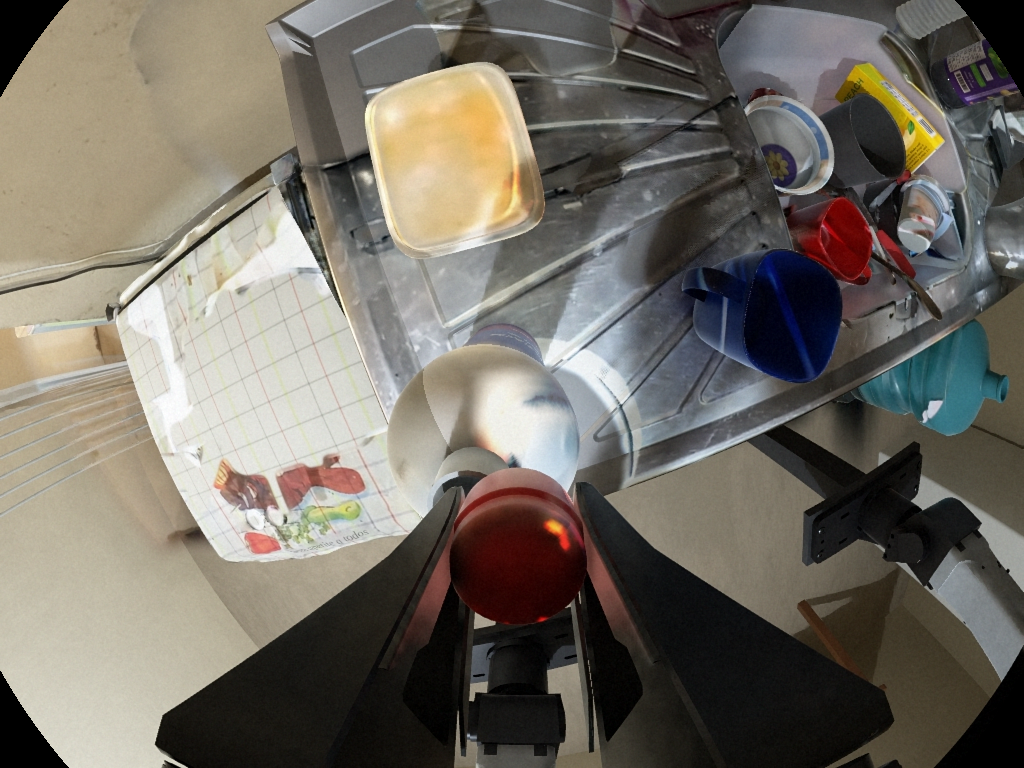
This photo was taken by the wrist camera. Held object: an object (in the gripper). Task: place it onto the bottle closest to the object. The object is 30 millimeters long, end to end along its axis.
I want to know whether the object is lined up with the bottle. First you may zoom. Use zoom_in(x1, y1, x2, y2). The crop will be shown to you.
zoom_in(360, 410, 640, 690)
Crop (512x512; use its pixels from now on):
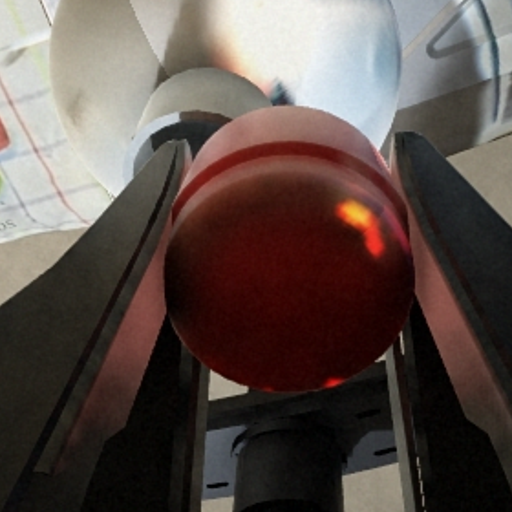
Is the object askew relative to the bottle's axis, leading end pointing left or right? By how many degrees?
1° right
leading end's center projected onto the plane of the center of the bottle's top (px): (288, 181)
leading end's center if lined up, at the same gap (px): (194, 201)
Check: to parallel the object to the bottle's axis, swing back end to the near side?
no
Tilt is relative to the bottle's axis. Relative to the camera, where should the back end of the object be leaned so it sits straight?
Away from the camera
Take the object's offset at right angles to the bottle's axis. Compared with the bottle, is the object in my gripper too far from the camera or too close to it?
It's too close to the camera.
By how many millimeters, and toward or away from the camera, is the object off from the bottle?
2 mm toward the camera.
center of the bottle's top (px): (199, 180)
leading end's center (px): (288, 202)
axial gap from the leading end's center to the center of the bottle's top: 6 mm
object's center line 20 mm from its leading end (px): (289, 259)
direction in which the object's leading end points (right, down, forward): [0.01, 0.02, 1.00]
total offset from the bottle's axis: 13 mm
